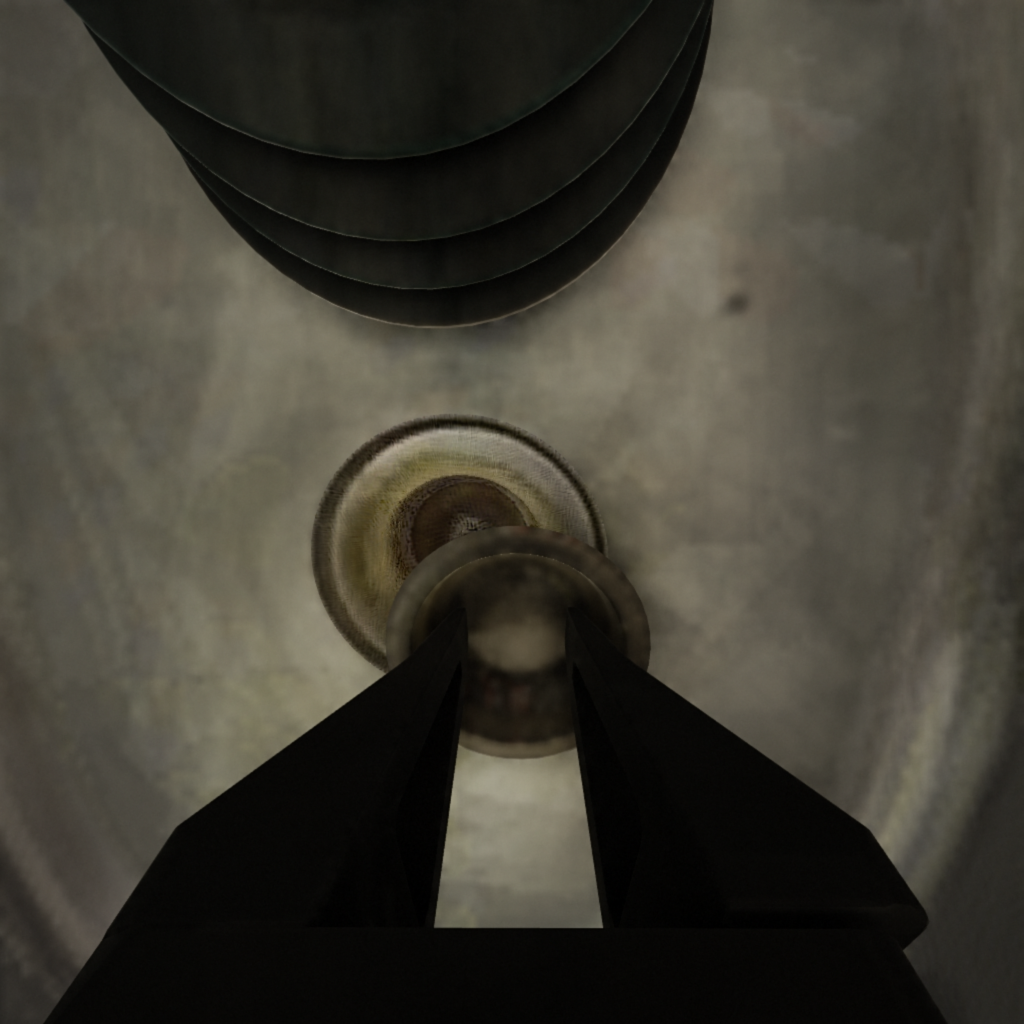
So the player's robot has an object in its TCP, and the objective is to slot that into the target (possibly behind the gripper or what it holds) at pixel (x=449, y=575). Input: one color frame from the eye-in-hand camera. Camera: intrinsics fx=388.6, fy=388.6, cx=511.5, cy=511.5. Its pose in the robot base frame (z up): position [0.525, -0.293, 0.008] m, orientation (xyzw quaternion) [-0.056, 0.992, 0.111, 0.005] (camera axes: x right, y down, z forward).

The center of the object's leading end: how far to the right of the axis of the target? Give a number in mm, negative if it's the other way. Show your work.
Leading end at [517, 619], target at [449, 575]
Gap along the axis ≈ 3.3 mm
Pushed straight in, it lands at [517, 614]
Its miss has a component of 75.1 px to the right
Scale that way ≈ 3.23 px/mm
Offset = 75.1 / 3.23 = 23.3 mm
Answer: 23.3
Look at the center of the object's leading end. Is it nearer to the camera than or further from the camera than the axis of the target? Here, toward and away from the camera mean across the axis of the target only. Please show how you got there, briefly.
Leading end at [517, 619], target at [449, 575]
Gap along the axis ≈ 3.3 mm
Pushed straight in, it lands at [517, 614]
Its miss has a component of 24.4 px further from the camera
Scale that way ≈ 2.99 px/mm
Offset = 24.4 / 2.99 = 8.2 mm
Answer: Further
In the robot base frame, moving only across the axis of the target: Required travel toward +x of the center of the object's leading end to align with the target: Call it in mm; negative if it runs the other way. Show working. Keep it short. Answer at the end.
Move to the right ≈ -23.3 mm, along [-0.99, 0.10, 0.00]
Move further from the camera ≈ -8.2 mm, along [0.10, 0.99, 0.00]
x: -23.3 × -0.99 + -8.2 × 0.1 = 22.2 mm
Answer: 22.2
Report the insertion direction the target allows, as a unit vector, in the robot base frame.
[0.00, 0.00, -1.00]
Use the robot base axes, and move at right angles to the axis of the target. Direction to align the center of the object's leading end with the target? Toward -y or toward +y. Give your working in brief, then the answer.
Move to the right ≈ -23.3 mm, along [-0.99, 0.10, 0.00]
Move further from the camera ≈ -8.2 mm, along [0.10, 0.99, 0.00]
y: -23.3 × 0.1 + -8.2 × 0.99 = -10.4 mm
Answer: -y
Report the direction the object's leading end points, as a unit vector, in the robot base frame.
[0.00, -0.03, -1.00]
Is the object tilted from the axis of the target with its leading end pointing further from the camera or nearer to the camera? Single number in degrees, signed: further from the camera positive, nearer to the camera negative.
-2
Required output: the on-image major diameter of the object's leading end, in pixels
136
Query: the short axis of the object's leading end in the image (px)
122
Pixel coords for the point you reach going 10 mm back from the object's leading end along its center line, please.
[517, 638]
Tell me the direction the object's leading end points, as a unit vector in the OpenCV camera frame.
[0.03, -0.25, 0.97]
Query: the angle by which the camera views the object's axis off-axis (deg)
30
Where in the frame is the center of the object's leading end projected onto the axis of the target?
[447, 579]
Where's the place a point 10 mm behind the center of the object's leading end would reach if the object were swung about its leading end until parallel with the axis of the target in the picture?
[517, 637]
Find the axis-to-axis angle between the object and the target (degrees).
2
